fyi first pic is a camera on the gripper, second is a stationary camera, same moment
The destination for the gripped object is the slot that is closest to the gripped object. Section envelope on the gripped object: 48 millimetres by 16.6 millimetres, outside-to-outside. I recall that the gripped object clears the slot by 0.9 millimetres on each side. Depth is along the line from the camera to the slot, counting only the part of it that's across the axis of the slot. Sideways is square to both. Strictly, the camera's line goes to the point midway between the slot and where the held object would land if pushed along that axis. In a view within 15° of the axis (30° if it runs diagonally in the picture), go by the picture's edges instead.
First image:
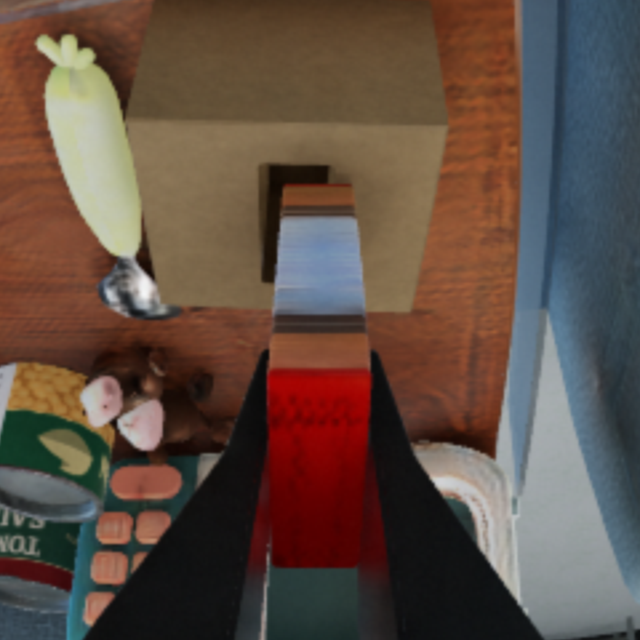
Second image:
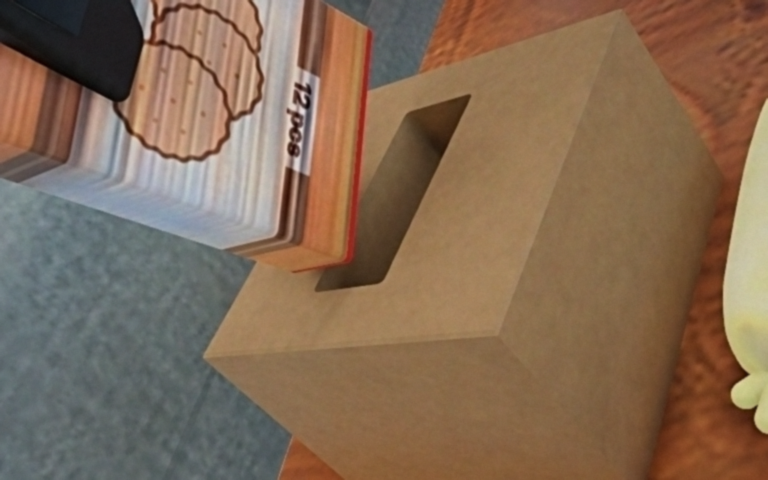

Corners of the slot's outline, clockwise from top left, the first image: [257, 163], [335, 165], [327, 285], [261, 283]
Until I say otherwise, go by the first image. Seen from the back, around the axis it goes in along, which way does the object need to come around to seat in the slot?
Clockwise
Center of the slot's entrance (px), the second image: [395, 189]
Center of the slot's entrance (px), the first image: [295, 229]
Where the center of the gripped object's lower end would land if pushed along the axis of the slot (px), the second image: [373, 194]
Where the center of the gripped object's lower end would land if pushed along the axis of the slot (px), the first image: [318, 229]
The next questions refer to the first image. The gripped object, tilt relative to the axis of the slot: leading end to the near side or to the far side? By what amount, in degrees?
Far side, 24.5 deg
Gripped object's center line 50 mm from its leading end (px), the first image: [317, 395]
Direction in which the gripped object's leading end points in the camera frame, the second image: [0.69, 0.27, 0.68]
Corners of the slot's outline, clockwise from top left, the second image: [406, 112], [473, 92], [382, 283], [312, 292]
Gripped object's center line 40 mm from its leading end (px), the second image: [162, 72]
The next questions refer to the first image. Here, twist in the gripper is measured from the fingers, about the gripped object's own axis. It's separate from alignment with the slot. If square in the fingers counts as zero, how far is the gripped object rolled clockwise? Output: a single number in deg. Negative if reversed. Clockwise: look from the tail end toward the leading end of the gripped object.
-1.0
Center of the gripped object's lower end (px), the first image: [317, 270]
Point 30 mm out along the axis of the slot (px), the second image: [300, 79]
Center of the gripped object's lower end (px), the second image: [334, 150]
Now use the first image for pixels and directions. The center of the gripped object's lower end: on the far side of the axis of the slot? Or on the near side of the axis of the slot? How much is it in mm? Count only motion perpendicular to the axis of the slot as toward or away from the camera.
0 mm
